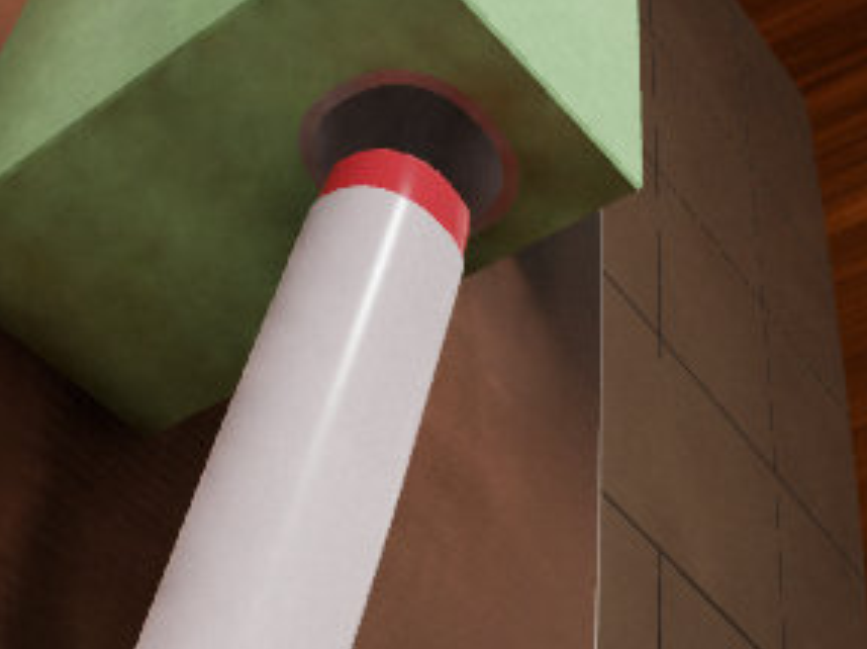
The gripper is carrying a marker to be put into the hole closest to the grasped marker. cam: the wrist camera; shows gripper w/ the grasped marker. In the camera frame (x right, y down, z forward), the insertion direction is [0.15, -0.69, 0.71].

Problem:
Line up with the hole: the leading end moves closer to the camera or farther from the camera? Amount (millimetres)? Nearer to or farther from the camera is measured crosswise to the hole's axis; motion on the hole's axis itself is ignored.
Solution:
farther, 1.6 mm
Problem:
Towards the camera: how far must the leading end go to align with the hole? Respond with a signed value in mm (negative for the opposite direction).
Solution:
-1.6
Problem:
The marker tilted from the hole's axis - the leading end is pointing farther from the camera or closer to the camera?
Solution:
closer
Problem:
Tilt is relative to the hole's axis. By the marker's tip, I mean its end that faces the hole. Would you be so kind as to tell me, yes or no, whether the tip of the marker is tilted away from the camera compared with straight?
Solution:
No
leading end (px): (401, 196)
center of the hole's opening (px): (409, 162)
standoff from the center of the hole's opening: 6.8 mm
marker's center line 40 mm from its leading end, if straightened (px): (343, 544)
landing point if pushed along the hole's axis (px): (409, 150)
